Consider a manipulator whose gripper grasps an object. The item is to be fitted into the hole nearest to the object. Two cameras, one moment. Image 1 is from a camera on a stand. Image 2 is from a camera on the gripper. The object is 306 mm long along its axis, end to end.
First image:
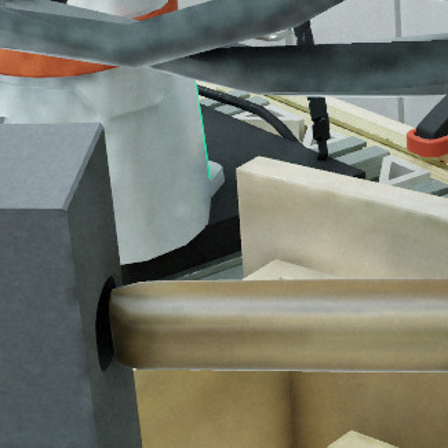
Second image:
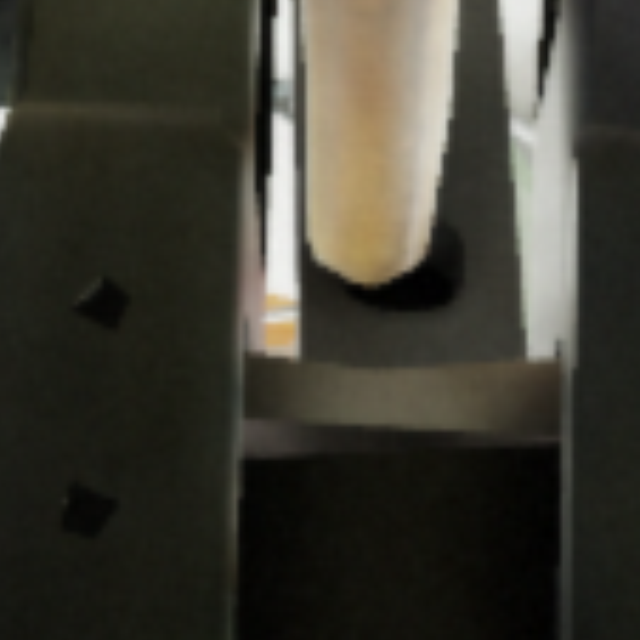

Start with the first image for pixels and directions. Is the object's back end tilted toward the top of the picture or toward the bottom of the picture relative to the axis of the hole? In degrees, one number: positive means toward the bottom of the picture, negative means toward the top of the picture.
-1

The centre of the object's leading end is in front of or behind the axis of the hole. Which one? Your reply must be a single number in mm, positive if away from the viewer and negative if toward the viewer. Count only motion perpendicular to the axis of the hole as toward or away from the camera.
5.4

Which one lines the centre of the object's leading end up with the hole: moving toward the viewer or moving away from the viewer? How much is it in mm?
5.4 mm toward

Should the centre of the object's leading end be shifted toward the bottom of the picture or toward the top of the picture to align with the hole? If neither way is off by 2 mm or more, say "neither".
neither
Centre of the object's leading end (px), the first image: (115, 325)
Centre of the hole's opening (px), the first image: (107, 322)
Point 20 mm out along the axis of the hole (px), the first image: (227, 326)
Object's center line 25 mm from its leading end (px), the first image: (263, 326)
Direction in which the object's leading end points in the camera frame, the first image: [-0.95, 0.04, 0.32]
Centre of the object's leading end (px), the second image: (368, 238)
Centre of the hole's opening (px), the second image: (401, 261)
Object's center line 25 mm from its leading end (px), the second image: (373, 171)
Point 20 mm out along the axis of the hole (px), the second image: (408, 206)
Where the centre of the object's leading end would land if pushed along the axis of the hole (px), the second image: (368, 238)
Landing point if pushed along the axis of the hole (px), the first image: (114, 325)

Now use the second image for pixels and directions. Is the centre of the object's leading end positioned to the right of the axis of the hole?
No

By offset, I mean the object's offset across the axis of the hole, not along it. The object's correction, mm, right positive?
4.7 mm
